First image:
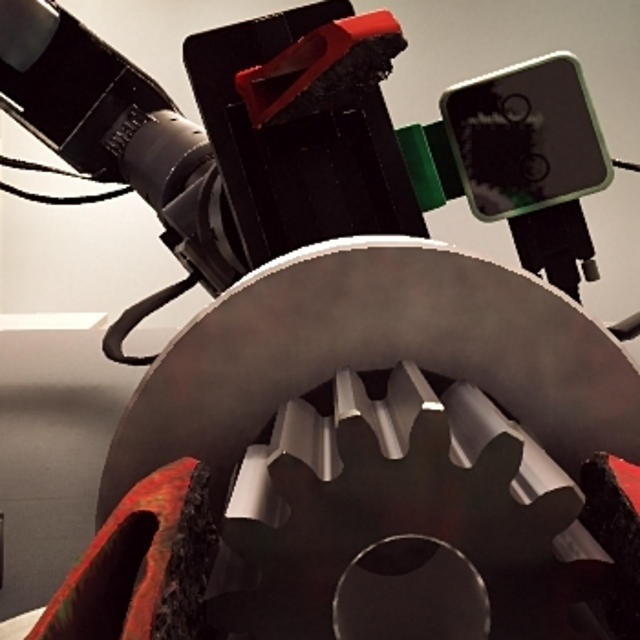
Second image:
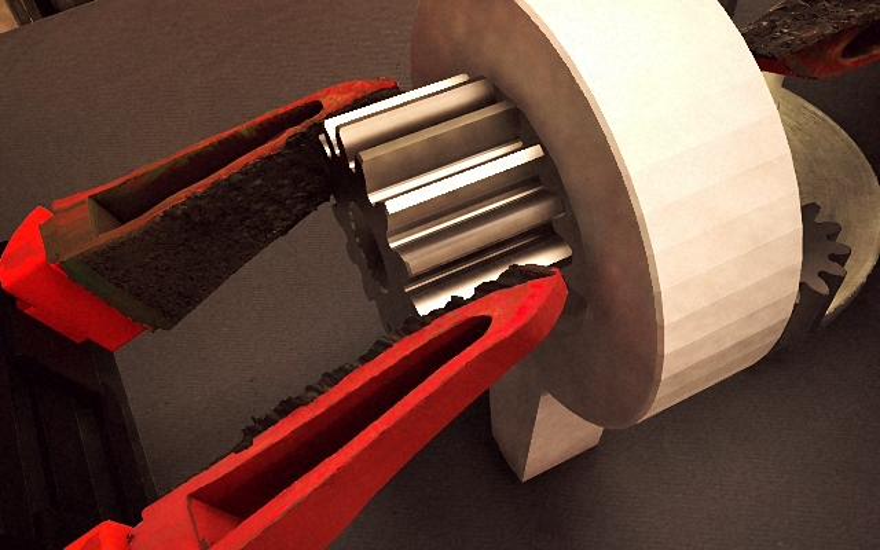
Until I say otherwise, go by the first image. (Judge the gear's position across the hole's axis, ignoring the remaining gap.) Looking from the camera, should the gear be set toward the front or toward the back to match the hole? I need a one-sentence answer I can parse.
It should be set toward the back.

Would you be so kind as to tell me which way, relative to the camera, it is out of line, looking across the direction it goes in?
Toward the camera
